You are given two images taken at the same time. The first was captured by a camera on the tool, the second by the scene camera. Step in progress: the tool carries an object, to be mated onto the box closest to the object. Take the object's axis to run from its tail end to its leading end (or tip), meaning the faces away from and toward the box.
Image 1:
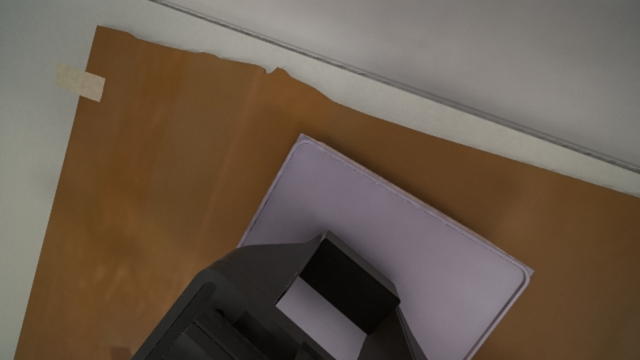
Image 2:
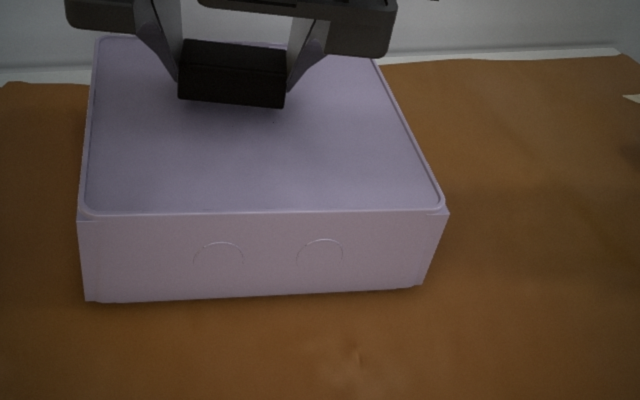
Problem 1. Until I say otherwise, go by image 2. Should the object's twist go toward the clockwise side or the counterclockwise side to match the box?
counterclockwise
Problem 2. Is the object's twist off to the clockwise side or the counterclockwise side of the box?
clockwise
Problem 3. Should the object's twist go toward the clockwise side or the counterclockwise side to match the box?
counterclockwise
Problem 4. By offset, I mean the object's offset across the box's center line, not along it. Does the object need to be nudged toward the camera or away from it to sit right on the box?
Toward it
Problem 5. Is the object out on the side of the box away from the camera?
Yes
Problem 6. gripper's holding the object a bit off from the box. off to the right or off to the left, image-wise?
to the left
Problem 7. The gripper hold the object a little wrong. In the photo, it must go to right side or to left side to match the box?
Right side
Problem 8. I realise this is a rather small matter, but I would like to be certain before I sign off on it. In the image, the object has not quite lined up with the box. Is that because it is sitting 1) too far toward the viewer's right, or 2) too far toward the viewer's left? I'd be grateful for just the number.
2
